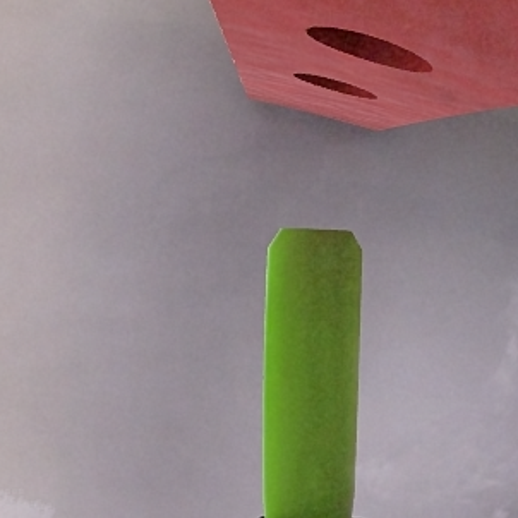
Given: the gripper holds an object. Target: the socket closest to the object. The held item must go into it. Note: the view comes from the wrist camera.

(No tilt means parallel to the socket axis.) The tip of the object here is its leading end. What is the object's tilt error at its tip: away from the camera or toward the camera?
The tip is off by 8.2° away from the camera.

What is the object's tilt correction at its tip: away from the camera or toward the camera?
The tip needs 8.2° toward the camera.

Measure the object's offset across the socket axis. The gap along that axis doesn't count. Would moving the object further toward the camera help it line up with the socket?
Yes

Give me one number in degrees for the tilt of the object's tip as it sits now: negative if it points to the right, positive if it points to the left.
+12.6°

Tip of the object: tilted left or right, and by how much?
Left by 12.6°

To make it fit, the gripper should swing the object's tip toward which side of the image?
Right
